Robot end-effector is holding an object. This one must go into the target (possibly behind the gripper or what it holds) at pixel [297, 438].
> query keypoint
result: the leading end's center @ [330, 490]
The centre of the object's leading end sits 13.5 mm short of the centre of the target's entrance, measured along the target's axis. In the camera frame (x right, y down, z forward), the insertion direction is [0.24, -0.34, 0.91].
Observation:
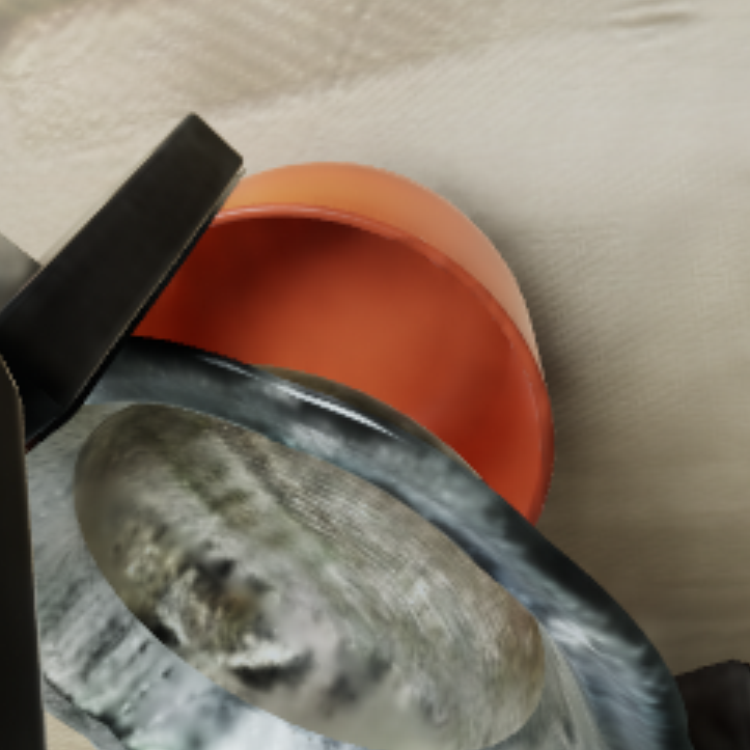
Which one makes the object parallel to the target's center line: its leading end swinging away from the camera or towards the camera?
away
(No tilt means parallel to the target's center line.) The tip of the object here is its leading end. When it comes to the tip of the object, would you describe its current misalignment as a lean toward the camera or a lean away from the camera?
Toward
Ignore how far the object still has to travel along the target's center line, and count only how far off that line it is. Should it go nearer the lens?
No
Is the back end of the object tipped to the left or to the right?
left
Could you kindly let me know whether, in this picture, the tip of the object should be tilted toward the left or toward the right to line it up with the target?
The tip should be tilted toward the left.
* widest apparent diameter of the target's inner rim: 470 px
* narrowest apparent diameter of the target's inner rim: 389 px
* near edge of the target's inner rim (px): [360, 228]
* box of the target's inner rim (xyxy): [81, 218, 540, 621]
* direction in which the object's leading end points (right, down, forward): [0.41, -0.51, 0.75]
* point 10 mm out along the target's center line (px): [283, 476]
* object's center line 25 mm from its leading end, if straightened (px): [293, 628]
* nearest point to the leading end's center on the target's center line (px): [277, 491]
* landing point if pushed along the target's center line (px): [345, 436]
